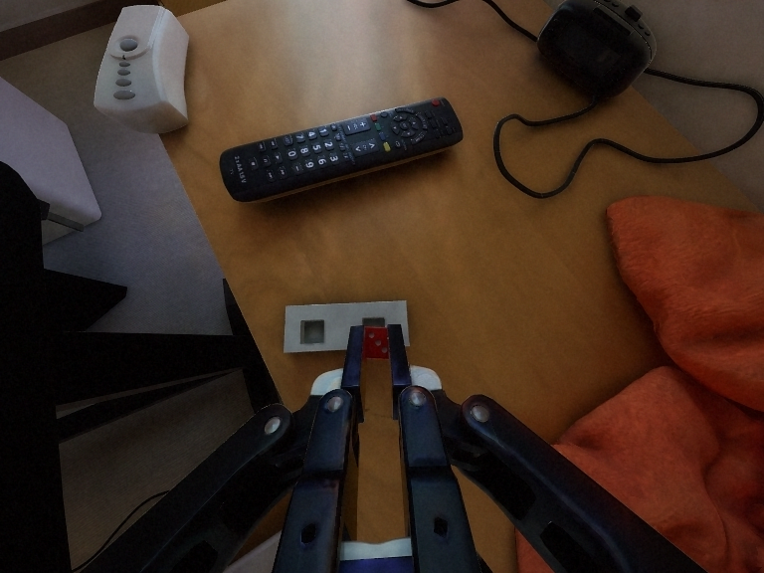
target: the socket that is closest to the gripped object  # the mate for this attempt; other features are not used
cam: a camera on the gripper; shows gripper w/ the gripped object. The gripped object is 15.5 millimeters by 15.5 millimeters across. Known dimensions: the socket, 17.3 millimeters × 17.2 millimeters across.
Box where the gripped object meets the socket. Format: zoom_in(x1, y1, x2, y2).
zoom_in(320, 300, 420, 400)
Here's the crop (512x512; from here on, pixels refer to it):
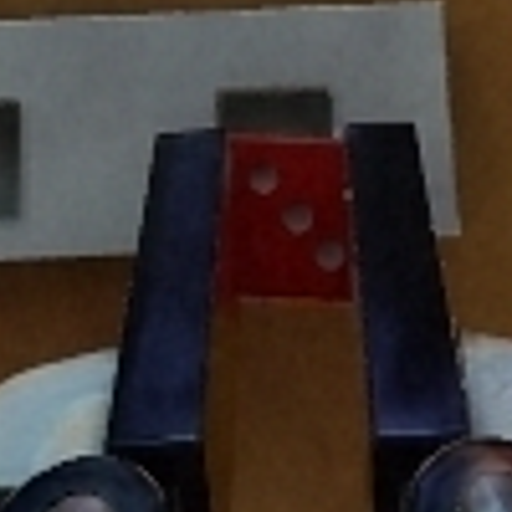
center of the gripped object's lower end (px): (302, 232)
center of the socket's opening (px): (275, 145)
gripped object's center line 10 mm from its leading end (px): (298, 221)
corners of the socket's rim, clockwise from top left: (213, 87), (332, 82), (339, 204), (216, 211)
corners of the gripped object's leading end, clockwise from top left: (237, 158), (374, 165), (369, 309), (226, 302)
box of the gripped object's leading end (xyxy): [226, 158, 374, 309]
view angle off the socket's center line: 2°
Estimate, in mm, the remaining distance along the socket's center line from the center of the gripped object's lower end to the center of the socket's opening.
Hard to tell when looking along the axis: about 28 to 45 mm. A look from the side would help.
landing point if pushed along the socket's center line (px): (298, 221)
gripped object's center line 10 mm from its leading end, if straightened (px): (303, 236)
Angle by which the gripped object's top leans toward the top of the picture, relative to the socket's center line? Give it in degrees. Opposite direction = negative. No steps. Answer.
9
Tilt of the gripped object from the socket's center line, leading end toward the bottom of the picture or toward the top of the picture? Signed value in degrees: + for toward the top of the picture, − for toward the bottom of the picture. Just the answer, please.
-9
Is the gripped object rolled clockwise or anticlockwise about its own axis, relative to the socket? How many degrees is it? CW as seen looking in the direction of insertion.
6° clockwise
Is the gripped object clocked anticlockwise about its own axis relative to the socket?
no
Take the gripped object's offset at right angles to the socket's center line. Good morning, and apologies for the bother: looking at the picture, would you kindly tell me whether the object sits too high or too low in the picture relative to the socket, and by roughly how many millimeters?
Too low, by 10.5 mm
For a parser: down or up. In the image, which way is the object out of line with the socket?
down
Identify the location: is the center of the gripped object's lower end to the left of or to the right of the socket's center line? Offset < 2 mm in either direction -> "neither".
right
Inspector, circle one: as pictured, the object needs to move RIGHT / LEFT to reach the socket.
Left
